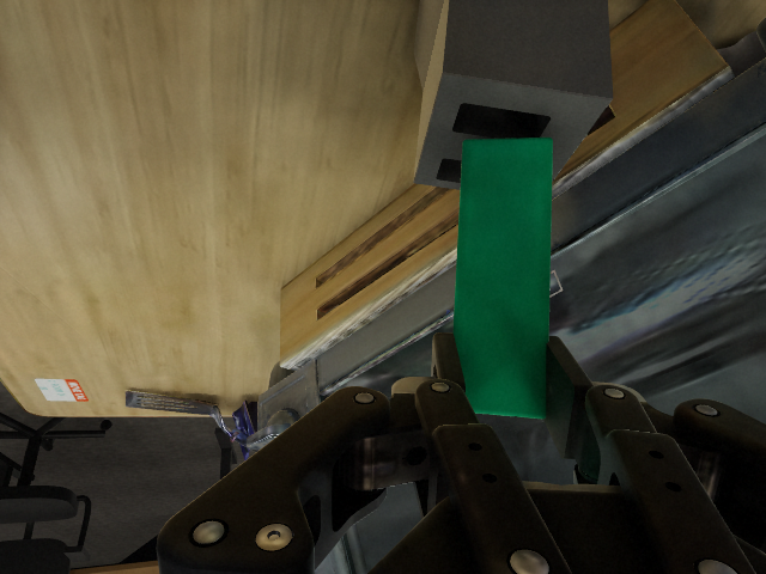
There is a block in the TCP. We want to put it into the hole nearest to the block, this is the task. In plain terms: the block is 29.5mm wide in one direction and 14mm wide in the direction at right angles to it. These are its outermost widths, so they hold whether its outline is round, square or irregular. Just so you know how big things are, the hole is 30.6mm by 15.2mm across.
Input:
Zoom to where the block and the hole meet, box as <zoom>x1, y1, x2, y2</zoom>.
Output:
<zoom>260, 30, 700, 470</zoom>
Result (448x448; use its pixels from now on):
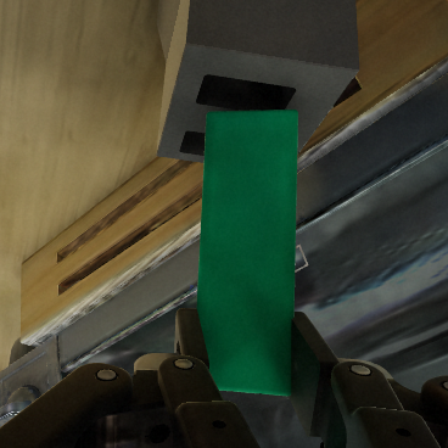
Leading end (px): (251, 118)
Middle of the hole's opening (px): (244, 96)
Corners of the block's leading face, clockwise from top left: (206, 110), (298, 107), (294, 125), (208, 127)
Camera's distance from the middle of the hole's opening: 19.1 cm
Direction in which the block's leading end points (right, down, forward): [0.07, -0.98, 0.16]
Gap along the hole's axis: 6 mm
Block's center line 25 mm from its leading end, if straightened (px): (248, 182)
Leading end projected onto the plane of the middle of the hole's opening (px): (251, 104)
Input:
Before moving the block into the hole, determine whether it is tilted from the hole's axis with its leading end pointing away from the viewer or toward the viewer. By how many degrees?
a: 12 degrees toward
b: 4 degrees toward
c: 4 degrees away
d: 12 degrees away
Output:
a
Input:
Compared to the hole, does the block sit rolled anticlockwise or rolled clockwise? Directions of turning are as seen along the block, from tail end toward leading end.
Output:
Anticlockwise
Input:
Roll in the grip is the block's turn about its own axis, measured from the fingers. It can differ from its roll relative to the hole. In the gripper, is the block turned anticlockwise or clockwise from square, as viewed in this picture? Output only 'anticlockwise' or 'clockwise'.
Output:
anticlockwise
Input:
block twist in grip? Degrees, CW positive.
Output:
-11°
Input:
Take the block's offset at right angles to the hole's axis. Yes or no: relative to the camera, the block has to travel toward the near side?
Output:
Yes
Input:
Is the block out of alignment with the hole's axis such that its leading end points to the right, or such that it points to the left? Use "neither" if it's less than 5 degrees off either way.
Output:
neither
